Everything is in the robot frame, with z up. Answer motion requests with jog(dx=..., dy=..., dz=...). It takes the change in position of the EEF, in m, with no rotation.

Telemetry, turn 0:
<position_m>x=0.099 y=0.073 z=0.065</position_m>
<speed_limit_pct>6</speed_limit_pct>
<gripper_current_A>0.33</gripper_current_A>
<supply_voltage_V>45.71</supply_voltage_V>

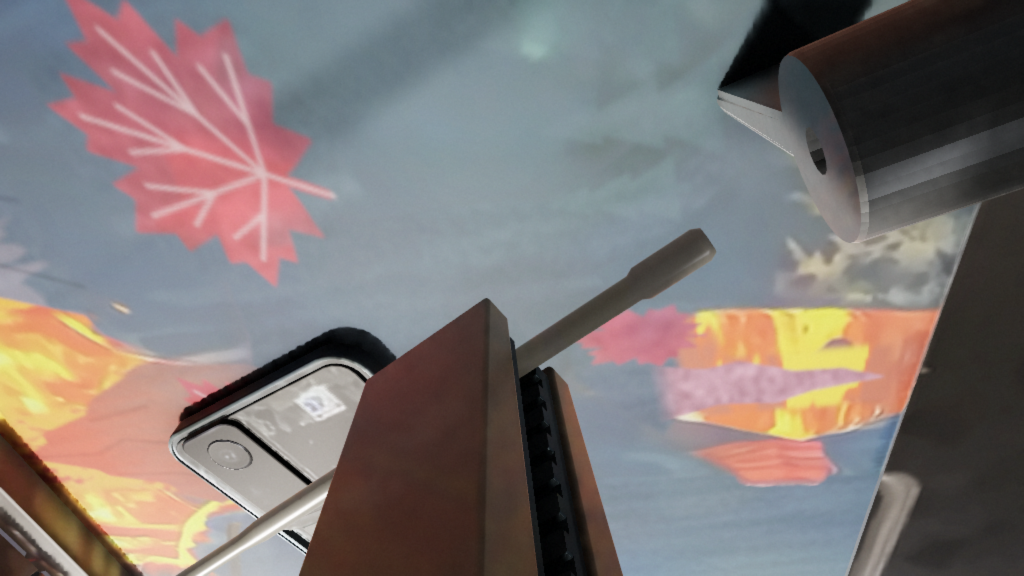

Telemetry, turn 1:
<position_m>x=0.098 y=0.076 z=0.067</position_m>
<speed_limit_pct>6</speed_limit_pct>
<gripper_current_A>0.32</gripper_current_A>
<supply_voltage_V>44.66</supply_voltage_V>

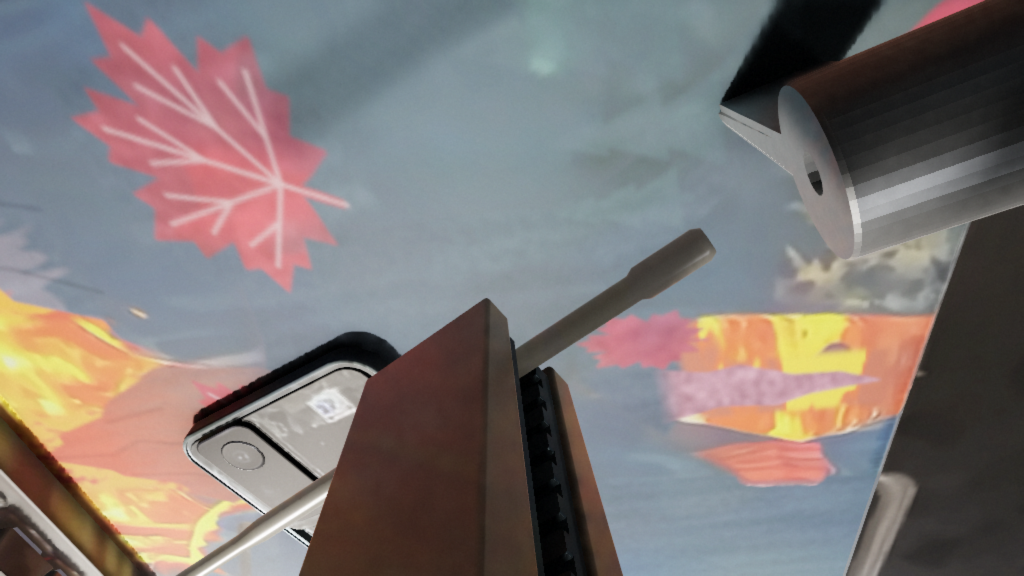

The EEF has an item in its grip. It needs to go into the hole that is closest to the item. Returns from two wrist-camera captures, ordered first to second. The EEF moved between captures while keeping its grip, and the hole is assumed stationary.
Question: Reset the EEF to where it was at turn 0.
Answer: jog(dx=0.001, dy=-0.003, dz=-0.002)
